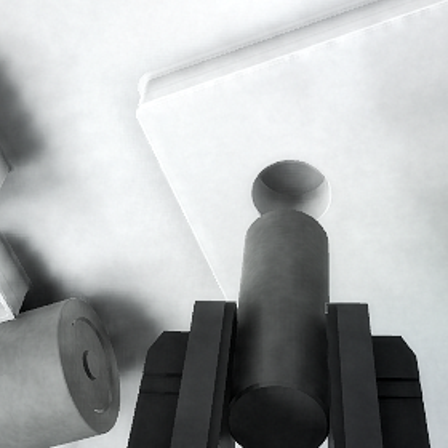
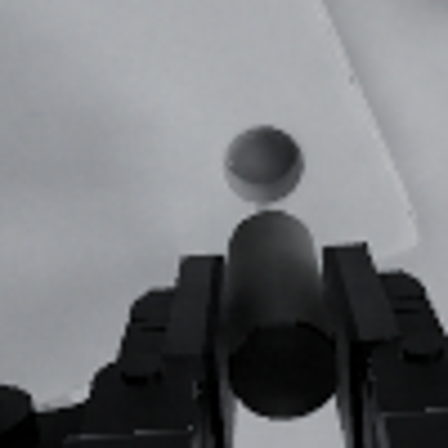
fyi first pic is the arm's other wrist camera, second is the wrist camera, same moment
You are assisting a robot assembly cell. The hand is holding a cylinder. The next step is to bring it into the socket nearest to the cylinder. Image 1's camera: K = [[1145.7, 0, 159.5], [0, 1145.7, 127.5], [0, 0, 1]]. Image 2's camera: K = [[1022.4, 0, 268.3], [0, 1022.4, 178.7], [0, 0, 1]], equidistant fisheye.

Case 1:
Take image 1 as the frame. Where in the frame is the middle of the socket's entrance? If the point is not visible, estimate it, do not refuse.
(291, 194)
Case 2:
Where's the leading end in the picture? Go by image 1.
(286, 243)
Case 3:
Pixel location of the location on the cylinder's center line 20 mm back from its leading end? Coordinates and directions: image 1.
(283, 307)
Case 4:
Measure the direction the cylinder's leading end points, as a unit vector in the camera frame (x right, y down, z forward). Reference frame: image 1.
[0.12, -0.47, 0.87]
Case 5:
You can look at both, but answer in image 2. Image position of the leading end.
(271, 250)
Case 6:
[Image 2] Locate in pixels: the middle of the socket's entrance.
(262, 165)
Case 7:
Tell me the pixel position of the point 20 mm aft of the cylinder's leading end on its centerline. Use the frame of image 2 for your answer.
(275, 292)
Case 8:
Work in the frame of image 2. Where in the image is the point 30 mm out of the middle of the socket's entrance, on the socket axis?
(267, 211)
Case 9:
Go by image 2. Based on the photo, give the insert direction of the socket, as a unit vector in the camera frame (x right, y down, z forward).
[-0.04, -0.29, 0.96]
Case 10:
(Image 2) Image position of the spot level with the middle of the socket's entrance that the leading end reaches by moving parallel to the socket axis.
(265, 199)
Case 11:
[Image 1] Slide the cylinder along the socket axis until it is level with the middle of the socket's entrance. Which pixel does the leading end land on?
(290, 164)
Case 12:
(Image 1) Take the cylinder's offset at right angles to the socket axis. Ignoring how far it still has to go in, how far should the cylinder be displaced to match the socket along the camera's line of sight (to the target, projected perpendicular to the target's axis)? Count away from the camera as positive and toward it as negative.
+7.4 mm
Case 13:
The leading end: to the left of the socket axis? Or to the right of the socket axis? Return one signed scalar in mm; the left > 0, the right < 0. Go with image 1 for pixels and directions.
0.4
